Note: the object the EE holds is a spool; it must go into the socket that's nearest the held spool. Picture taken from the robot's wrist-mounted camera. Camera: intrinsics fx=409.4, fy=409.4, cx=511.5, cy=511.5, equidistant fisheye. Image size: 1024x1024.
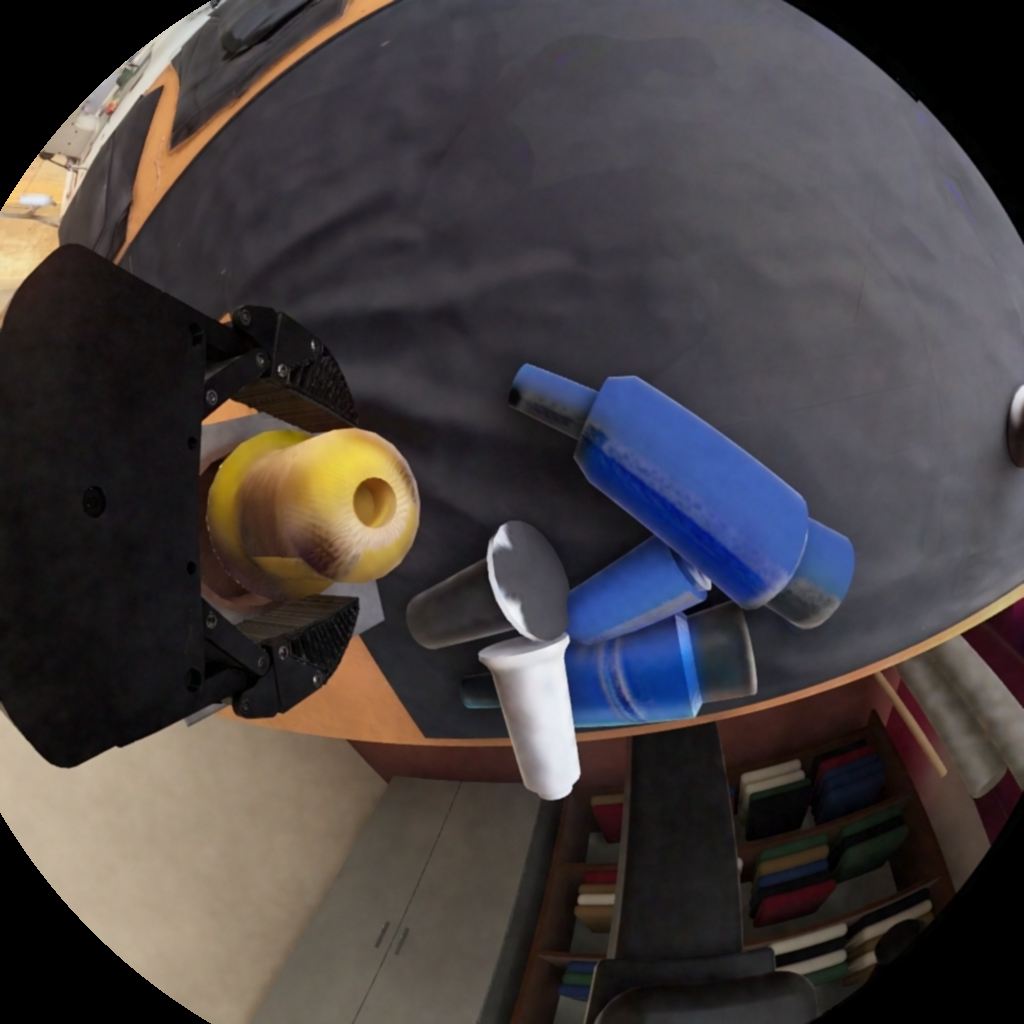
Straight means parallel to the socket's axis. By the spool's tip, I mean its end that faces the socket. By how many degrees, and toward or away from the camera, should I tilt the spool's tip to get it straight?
13 degrees, toward the camera.

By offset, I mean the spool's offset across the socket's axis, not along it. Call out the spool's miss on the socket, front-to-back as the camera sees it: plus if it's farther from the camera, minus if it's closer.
+4.9 mm

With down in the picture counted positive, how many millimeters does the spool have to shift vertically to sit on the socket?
5.5 mm
